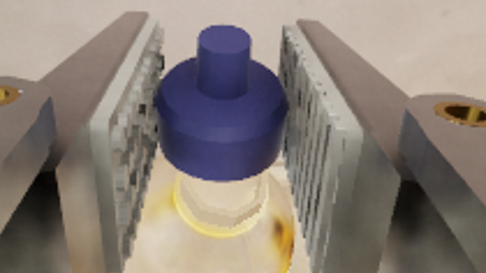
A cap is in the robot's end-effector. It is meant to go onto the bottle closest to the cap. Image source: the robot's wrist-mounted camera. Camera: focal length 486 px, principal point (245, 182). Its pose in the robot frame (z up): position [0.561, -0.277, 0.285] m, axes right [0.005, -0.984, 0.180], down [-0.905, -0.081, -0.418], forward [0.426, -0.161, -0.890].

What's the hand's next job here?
Tilt the cap's back end 10 deg to the right and 15 deg nearer to the camera, pivoting on its bottom. Move the cap 4 mm to the right and 2 mm nearer to the camera. Then slide it straight on.
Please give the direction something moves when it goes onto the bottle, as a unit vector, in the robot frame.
[0.00, 0.00, -1.00]
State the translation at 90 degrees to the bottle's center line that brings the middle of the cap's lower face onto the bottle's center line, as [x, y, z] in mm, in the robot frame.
[-3.1, -2.9, 0.0]
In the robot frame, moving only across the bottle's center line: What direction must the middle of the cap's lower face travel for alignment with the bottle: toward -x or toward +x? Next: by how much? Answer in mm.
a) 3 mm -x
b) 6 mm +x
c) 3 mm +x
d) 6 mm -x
a
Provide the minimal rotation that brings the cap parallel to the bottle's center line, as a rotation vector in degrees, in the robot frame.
[6, -17, 0]
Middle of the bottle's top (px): (226, 175)
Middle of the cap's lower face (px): (221, 136)
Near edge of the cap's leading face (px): (203, 180)
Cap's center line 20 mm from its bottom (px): (224, 49)
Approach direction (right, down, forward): [-0.18, 0.42, 0.89]
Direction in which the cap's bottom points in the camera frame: [-0.06, 0.67, 0.74]
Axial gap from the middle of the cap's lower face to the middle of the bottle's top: 12 mm
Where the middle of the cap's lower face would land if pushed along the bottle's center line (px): (213, 162)
